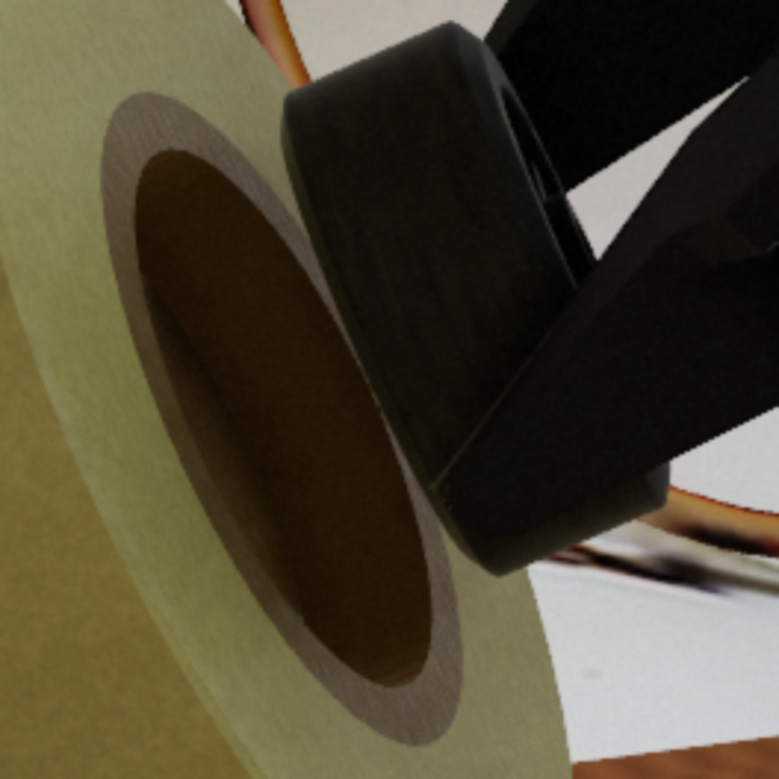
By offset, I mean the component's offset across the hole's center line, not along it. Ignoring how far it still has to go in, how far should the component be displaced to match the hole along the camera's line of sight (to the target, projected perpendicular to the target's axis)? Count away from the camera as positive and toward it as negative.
-3 mm

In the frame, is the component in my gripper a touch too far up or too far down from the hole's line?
up

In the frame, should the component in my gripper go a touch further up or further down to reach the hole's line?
down

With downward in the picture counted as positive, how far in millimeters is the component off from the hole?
-2 mm

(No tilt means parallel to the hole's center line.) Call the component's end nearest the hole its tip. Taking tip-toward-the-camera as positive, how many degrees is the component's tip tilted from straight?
12 degrees

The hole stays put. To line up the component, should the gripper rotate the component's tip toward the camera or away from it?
Rotate the tip 12° away from the camera.
